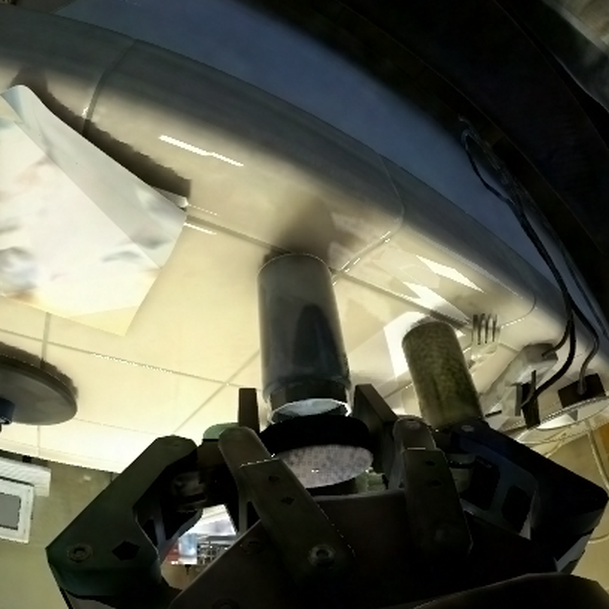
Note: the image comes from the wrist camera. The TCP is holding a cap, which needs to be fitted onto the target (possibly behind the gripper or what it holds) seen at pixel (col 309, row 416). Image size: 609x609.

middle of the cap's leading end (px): x=312, y=440
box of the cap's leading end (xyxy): [254, 413, 368, 461]
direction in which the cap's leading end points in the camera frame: [-0.03, -0.77, 0.64]
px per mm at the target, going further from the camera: 0.8
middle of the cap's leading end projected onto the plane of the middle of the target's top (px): x=307, y=394
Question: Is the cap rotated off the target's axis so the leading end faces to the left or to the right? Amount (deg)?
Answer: 0°
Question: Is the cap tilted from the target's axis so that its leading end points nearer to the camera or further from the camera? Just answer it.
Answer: further
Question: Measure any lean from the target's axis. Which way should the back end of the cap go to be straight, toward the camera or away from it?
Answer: Away from the camera, by 6°.
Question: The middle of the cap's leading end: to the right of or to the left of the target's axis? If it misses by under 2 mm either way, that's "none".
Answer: none
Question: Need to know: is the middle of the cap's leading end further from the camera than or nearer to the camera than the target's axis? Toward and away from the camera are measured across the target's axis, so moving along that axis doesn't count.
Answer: nearer
